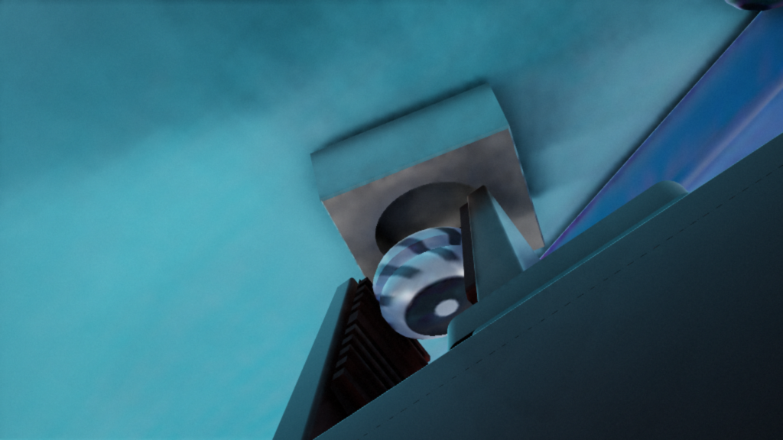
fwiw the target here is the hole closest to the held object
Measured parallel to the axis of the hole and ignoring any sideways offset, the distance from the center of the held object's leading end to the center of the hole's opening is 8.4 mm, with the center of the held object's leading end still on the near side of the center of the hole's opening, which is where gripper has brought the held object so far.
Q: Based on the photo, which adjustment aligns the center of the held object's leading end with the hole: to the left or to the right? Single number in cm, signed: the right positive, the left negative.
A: 0.35

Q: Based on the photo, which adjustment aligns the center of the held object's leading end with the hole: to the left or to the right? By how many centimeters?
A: right, 0.35 cm

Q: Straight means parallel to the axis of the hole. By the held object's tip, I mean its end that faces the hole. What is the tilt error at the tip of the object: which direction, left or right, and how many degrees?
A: Left, 5°

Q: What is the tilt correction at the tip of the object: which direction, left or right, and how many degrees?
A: Right, 5°
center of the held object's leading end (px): (426, 261)
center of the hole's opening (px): (433, 226)
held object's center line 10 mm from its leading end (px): (443, 300)
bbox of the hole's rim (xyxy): [375, 181, 491, 267]
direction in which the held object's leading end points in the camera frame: [-0.28, -0.67, 0.69]
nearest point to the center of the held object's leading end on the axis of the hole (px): (444, 257)
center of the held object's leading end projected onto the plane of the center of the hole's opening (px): (416, 230)
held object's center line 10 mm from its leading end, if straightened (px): (438, 301)
